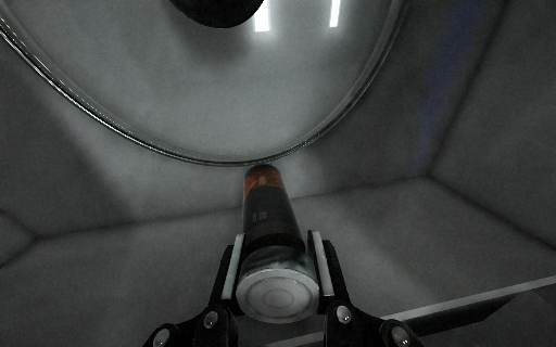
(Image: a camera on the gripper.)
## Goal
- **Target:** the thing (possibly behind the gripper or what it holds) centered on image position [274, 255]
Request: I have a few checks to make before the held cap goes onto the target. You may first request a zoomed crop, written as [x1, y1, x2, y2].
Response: [210, 200, 330, 320]
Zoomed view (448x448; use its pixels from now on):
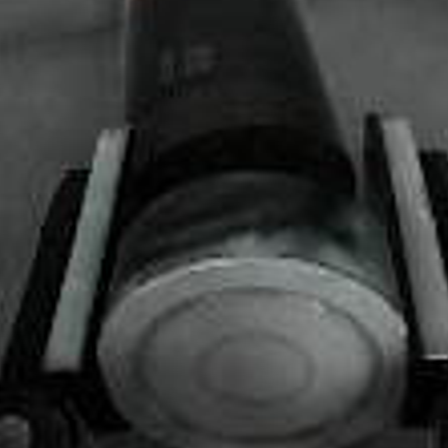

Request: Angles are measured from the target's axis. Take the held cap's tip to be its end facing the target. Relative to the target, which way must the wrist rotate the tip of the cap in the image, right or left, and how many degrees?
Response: Left, 9 degrees

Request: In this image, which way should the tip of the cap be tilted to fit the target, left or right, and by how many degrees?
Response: Left, 9 degrees

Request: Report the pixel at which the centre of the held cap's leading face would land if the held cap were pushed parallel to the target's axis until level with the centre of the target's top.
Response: (243, 192)

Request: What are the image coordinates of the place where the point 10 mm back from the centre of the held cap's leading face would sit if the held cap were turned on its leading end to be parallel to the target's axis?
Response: (268, 352)

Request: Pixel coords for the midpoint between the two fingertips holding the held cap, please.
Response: (258, 140)

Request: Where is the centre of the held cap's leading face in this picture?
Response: (256, 275)

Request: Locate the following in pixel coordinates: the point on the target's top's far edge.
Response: (251, 274)

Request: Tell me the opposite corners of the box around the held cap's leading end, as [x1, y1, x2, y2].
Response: [117, 171, 395, 362]

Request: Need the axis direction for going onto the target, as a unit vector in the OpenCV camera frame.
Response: [-0.15, -0.51, 0.85]

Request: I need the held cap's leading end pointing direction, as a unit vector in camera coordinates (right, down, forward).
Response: [0.01, -0.40, 0.92]

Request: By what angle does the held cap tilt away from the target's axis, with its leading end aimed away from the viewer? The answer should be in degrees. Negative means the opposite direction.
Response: 8

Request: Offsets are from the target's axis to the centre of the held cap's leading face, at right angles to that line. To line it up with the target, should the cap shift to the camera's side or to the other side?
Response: the other side

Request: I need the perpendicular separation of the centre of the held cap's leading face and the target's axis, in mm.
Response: 4.3 mm
